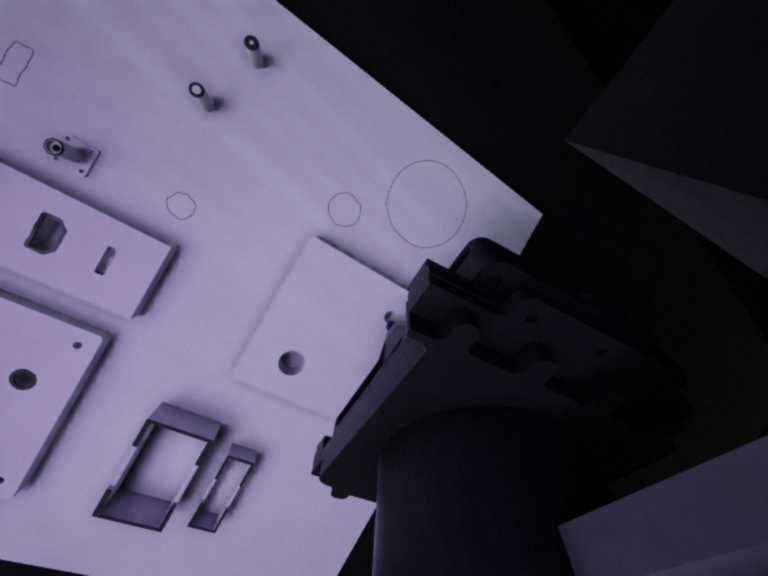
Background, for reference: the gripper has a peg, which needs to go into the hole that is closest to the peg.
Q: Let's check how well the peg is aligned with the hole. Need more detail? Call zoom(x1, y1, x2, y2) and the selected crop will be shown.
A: zoom(340, 280, 440, 380)
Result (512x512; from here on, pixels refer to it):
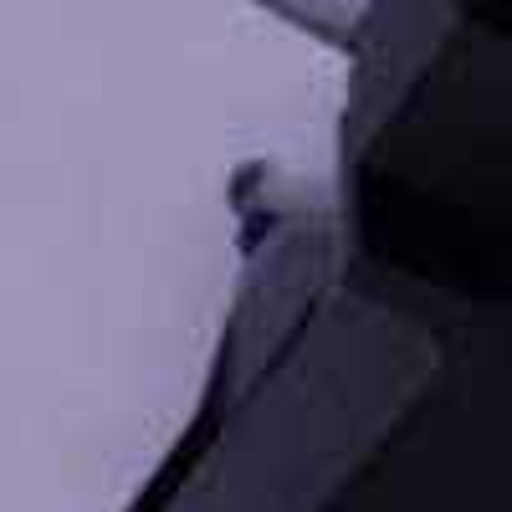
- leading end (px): [263, 236]
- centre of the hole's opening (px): [259, 191]
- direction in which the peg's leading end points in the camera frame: [-0.23, -0.21, 0.95]
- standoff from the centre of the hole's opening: 2.5 mm
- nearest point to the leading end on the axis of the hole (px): [263, 195]

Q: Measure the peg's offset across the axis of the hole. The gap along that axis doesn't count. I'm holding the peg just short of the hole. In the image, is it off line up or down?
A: down

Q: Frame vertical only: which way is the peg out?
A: Toward the bottom

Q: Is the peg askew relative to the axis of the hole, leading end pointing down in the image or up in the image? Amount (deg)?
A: Can't tell exactly from this view: probably between 53° up and 6° down. A closer look or another angle would help.

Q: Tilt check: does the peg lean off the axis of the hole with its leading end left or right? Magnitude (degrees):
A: Can't tell exactly from this view: probably between 24° left and 36° right. I'd look again from closer, or from another side.
